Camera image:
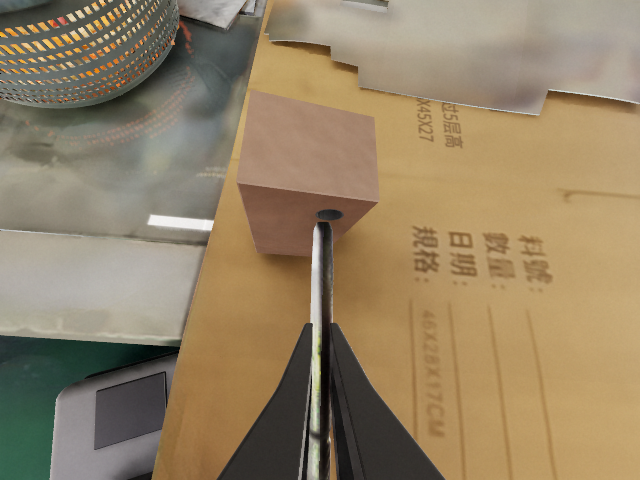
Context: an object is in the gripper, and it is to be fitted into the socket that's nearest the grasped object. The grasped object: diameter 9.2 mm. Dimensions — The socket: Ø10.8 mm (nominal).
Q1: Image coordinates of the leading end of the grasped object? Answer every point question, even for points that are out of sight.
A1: (323, 221)

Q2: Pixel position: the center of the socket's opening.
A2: (329, 215)

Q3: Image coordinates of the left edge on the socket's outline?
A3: (316, 214)

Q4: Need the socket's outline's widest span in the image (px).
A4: 26 px

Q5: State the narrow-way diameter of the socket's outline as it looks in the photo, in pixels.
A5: 10 px

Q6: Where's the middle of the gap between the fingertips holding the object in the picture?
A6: (320, 332)

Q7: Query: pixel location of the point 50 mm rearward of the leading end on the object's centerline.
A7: (321, 340)

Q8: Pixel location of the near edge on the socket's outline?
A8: (329, 209)

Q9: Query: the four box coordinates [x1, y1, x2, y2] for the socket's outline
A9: [316, 209, 342, 220]

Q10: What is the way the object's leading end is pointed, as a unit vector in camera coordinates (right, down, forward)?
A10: [0.02, -0.99, 0.10]

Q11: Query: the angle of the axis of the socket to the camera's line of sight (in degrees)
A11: 66.3°

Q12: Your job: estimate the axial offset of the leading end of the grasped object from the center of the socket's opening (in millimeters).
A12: 1.3 mm

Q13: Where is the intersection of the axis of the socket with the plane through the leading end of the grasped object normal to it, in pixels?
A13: (329, 218)

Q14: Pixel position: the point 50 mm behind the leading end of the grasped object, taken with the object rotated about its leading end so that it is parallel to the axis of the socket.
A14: (320, 347)

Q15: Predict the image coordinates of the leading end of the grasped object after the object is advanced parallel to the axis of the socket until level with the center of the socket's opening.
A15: (323, 219)

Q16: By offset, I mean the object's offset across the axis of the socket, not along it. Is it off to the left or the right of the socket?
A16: left

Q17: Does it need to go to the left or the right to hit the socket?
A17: right

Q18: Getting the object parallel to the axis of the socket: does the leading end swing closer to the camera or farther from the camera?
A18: farther

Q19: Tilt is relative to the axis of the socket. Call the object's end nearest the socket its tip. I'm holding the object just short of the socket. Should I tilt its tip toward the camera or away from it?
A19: Away from the camera.

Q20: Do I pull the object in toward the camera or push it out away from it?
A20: Pull it in toward the camera, 4.3 mm.

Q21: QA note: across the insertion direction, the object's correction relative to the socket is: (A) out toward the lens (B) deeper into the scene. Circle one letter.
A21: A
